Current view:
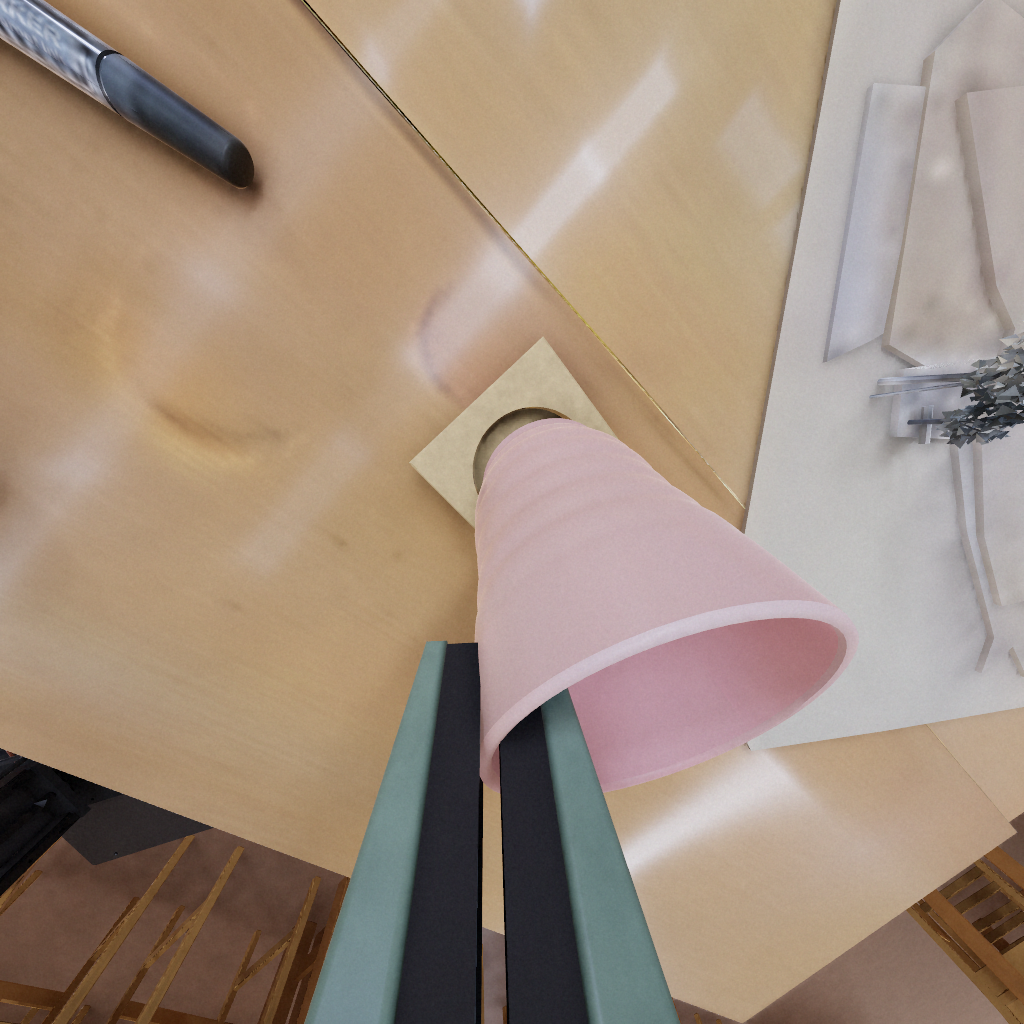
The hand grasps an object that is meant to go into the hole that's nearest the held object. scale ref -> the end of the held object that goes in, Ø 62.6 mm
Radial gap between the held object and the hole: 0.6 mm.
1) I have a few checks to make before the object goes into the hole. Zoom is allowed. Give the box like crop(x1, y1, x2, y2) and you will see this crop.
crop(240, 400, 810, 970)
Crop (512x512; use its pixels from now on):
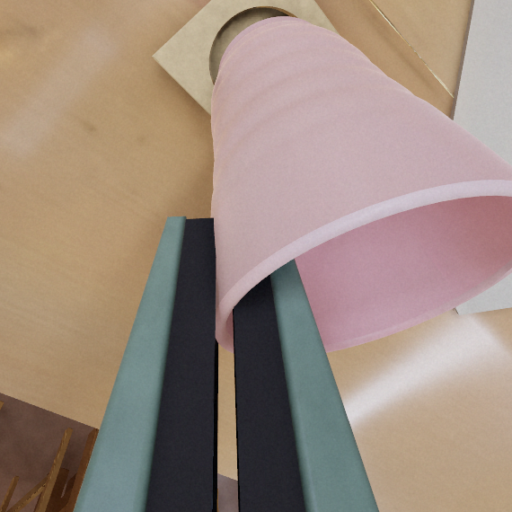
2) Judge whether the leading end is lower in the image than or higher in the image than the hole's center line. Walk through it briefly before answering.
Leading end at (274, 72), hole at (264, 63)
Gap along the axis ≈ 17.8 mm
Pushed straight in, it lands at (268, 67)
Its miss has a component of 3.2 px down in the image
Scale that way ≈ 1.71 px/mm
Offset = 3.2 / 1.71 = 1.9 mm
Answer: Lower
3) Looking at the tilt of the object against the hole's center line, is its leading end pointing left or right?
Left
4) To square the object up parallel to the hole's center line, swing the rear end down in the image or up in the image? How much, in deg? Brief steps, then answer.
Leading end at (274, 72)
50 mm back along its center line: (310, 135)
If it were straight, that would be at (306, 95)
The difference has a component of 43.5 px down in the image
At about 2.62 px/mm, that's 43.5 / 2.62 = 16.6 mm
Its rear end leans asin(16.6 / 50) = 19° that way, so its leading end points up in the image
Answer: Up, 19°
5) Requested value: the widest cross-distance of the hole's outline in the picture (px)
111 px
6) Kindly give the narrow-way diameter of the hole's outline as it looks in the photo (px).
107 px
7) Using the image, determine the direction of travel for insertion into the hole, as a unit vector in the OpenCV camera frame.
[-0.11, -0.26, 0.96]
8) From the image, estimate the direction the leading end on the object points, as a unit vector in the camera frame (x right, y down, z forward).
[-0.18, -0.57, 0.80]
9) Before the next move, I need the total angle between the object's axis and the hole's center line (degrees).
20°
